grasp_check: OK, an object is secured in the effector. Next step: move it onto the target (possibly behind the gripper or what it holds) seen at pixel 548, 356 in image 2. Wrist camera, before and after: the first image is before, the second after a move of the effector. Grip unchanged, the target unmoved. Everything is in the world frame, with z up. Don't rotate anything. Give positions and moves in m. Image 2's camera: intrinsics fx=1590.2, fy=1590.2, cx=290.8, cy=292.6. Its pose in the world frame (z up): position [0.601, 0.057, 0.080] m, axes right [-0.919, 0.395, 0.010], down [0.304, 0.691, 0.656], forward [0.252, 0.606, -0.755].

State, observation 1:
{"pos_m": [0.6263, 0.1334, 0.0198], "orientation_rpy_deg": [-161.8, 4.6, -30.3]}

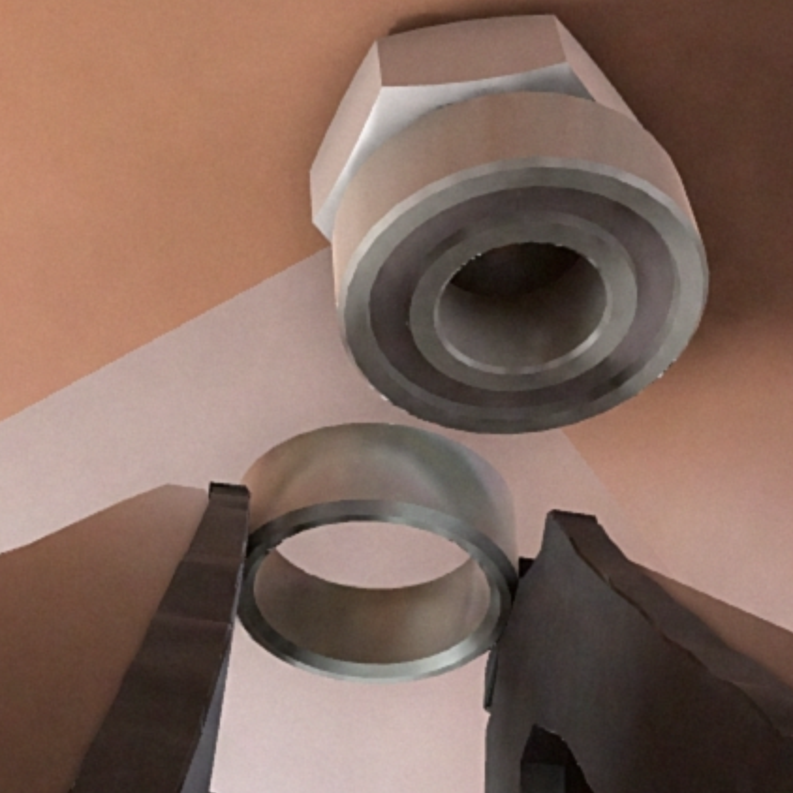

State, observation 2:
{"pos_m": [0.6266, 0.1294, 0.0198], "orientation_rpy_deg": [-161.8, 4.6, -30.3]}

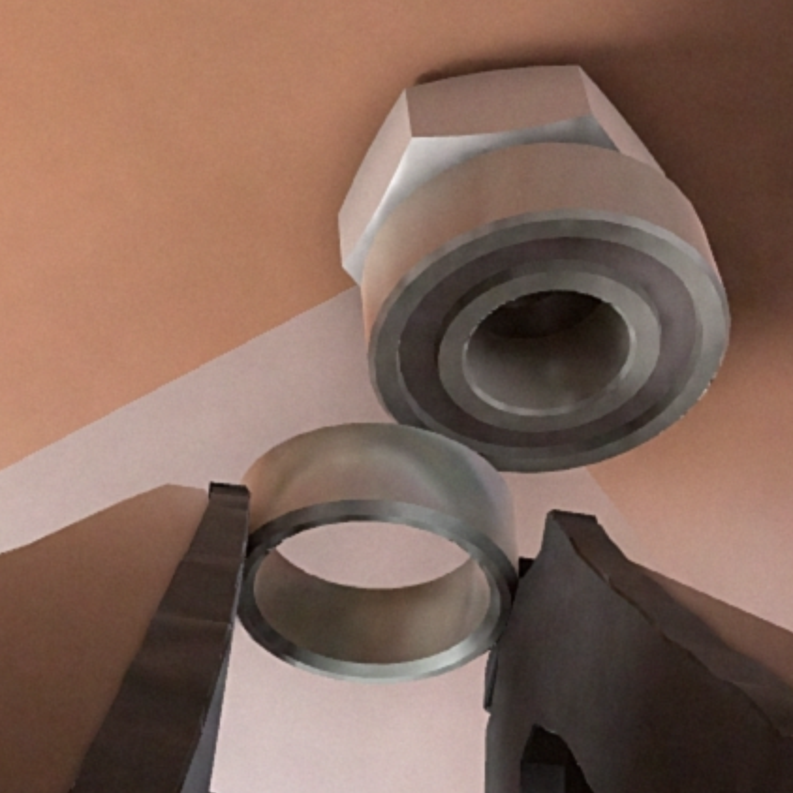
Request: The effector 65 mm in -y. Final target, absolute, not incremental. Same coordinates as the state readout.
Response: [0.6266, 0.0644, 0.0198]
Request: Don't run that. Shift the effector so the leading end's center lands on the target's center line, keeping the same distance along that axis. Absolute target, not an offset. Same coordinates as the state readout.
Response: [0.6132, 0.1239, 0.0198]
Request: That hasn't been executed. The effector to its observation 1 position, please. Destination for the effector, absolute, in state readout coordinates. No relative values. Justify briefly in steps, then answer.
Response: Now at [0.6266, 0.1294, 0.0198]
Move by [-0.0003, 0.0040, 0.0000]
x: 0.6266 - 0.0003 = 0.6263
y: 0.1294 + 0.0040 = 0.1334
z: 0.0198 + 0.0000 = 0.0198
Final answer: [0.6263, 0.1334, 0.0198]
